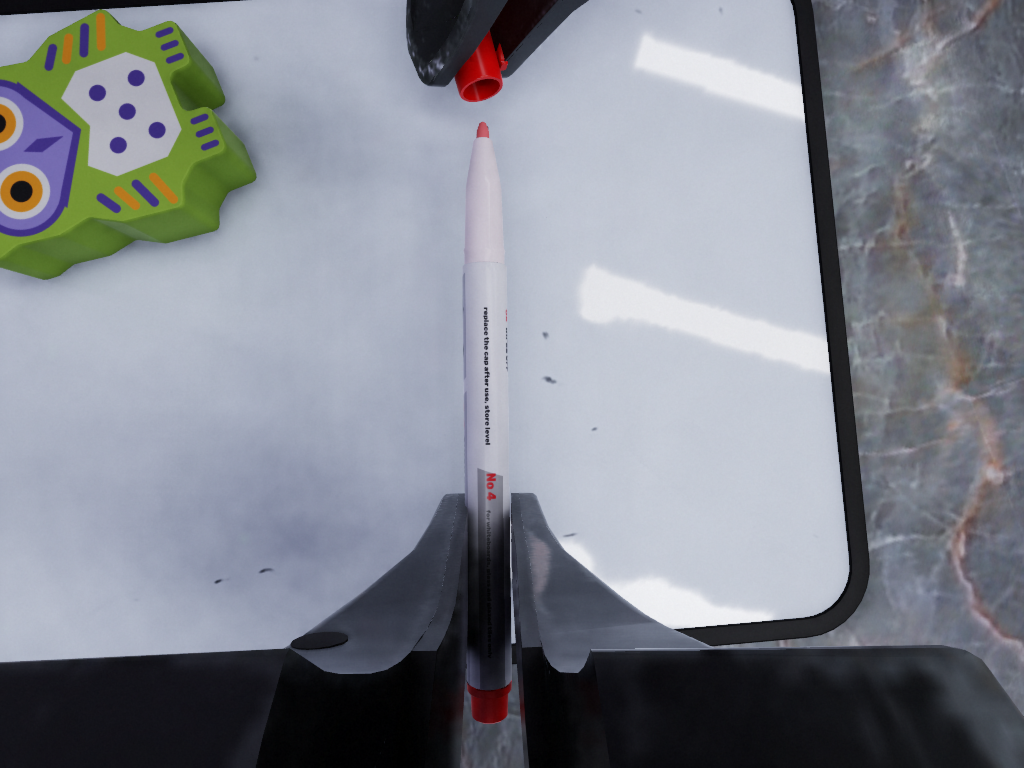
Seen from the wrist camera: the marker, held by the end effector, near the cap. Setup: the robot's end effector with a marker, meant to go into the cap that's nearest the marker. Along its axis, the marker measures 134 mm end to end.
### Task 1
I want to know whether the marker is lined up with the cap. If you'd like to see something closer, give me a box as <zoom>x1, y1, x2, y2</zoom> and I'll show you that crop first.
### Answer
<zoom>380, 50, 600, 270</zoom>
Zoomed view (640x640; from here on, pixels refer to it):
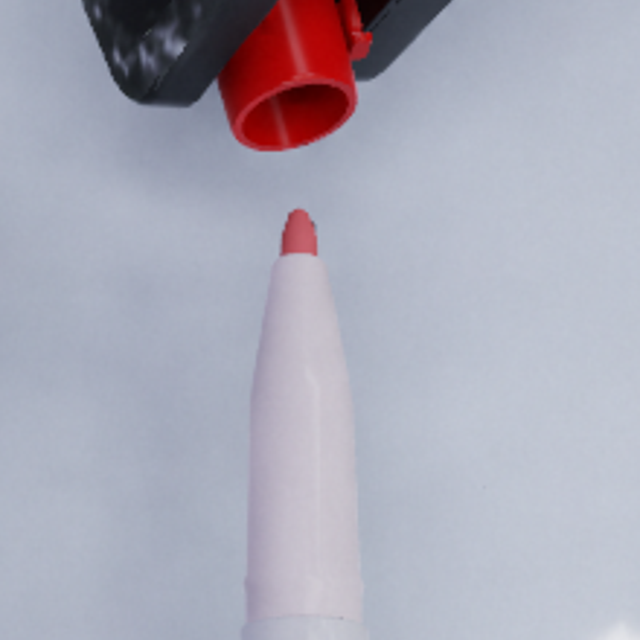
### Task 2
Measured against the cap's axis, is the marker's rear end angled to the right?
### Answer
No
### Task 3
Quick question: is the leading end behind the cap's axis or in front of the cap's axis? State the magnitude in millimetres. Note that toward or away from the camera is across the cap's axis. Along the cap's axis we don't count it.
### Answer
3 mm in front
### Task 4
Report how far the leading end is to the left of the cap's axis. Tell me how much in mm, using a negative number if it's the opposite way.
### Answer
2
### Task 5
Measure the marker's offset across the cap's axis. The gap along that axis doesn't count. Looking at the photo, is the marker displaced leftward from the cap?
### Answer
Yes
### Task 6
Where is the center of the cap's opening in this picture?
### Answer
[295, 116]
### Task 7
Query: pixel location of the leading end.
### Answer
[299, 210]
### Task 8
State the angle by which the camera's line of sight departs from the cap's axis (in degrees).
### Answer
63
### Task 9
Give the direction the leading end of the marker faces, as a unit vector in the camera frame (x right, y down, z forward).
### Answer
[-0.01, -1.00, 0.01]
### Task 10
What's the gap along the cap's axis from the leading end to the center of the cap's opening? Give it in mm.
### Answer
9 mm
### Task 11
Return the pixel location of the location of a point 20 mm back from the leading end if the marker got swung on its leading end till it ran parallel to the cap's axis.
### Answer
[366, 456]
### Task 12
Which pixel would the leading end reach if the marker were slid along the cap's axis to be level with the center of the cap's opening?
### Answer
[270, 104]
